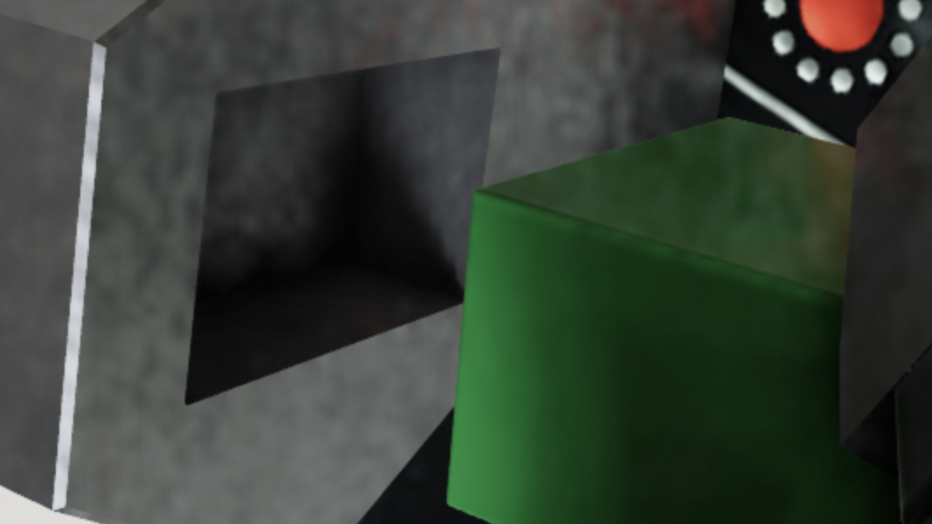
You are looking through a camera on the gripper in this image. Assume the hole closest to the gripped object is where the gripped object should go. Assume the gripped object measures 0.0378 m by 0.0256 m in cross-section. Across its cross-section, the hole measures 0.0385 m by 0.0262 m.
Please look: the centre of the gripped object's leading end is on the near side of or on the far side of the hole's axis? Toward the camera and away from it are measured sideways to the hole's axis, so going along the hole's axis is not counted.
Far side

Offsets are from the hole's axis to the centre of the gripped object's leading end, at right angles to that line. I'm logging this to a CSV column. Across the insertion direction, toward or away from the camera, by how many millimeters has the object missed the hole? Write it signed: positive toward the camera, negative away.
-4

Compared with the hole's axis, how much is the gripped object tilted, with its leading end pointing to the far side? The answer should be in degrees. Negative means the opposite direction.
3

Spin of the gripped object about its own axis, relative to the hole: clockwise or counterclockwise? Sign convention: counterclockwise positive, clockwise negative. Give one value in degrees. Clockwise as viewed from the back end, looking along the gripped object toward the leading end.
2

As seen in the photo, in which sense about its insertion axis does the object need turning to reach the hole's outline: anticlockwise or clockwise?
clockwise

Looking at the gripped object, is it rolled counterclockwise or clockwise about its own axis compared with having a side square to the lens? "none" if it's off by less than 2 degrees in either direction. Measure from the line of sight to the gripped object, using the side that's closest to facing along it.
Counterclockwise

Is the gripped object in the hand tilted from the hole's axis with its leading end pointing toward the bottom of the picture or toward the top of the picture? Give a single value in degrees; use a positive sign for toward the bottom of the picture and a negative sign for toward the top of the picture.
1

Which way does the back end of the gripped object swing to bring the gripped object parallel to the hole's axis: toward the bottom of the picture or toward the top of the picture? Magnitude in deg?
1 degree down

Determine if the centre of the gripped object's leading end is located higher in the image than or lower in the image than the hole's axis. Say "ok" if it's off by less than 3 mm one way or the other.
ok

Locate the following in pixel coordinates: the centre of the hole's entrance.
(357, 209)

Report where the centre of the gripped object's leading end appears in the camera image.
(598, 292)

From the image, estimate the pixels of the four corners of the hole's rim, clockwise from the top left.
(215, 92), (501, 47), (467, 301), (184, 406)

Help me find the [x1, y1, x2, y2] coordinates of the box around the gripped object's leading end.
[443, 115, 728, 506]

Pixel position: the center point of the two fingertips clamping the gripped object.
(840, 336)

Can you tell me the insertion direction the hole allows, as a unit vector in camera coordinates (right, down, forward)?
[-0.87, -0.21, 0.45]

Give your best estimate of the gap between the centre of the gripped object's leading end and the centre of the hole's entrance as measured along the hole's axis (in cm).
2.3

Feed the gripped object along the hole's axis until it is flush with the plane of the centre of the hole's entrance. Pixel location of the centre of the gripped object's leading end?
(383, 220)

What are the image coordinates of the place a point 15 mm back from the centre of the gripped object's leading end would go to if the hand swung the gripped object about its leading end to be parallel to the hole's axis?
(754, 344)

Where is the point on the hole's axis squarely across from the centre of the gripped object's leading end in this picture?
(577, 282)

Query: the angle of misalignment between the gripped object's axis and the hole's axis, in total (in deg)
3
